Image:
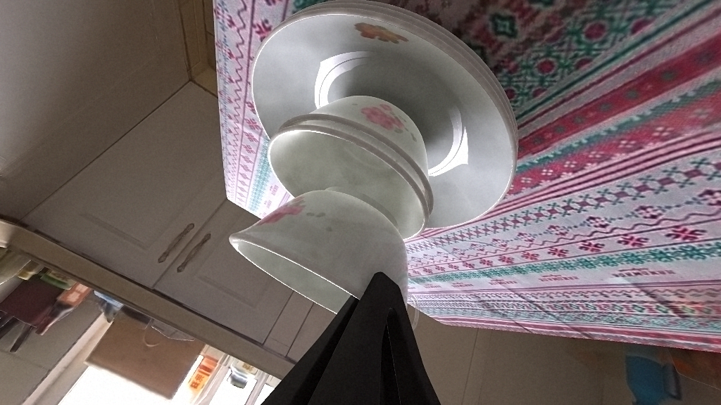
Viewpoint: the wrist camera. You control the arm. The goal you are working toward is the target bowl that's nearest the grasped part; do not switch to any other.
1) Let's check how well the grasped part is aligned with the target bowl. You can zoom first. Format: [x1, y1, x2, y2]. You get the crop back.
[190, 50, 540, 400]
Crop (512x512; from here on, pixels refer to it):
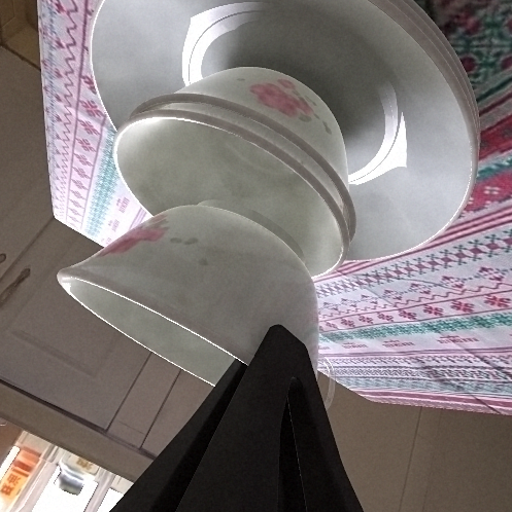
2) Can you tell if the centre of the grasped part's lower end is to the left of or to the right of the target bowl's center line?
right
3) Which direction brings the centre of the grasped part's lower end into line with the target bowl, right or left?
left
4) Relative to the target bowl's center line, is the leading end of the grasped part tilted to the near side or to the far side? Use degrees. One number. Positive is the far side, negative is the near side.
-2
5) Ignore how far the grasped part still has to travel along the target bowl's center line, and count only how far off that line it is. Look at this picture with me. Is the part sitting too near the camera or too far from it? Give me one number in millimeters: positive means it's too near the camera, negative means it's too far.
-4.5 mm
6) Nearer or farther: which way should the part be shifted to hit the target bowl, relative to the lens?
Nearer
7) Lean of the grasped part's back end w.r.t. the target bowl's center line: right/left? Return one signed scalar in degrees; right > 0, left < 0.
-2
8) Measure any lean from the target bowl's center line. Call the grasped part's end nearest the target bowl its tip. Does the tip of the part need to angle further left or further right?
Further left
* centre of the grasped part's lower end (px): (247, 240)
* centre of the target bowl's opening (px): (223, 212)
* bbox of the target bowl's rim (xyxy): [117, 119, 339, 276]
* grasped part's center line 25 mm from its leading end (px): (220, 288)
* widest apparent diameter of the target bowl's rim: 244 px
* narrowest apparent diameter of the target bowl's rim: 116 px
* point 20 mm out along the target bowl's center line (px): (202, 251)
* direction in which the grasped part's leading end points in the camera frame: [0.44, -0.78, 0.45]
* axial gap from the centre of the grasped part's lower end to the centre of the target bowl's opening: 4.1 mm
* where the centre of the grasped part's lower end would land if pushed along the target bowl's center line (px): (251, 232)
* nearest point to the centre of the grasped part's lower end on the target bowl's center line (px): (219, 220)
